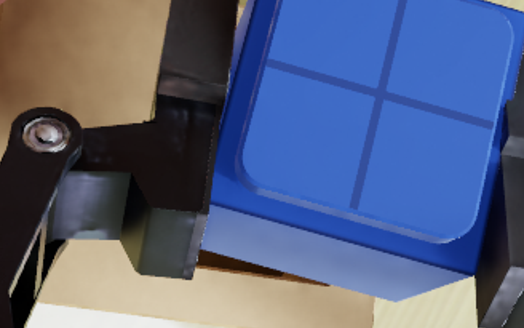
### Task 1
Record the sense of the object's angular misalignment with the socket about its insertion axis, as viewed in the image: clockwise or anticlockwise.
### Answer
clockwise

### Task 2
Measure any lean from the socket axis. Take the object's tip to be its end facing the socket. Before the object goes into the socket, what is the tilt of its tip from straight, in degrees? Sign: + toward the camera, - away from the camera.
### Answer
-9°

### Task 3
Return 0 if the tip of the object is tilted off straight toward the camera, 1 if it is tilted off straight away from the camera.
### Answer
1

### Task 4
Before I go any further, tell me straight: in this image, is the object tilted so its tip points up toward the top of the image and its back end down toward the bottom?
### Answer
No

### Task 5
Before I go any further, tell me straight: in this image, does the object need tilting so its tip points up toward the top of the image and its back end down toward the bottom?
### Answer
Yes

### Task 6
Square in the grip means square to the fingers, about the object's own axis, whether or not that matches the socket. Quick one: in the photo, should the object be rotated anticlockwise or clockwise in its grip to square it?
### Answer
It should be rotated anticlockwise in its grip.

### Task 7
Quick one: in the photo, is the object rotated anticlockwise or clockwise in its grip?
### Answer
It's rotated clockwise in its grip.
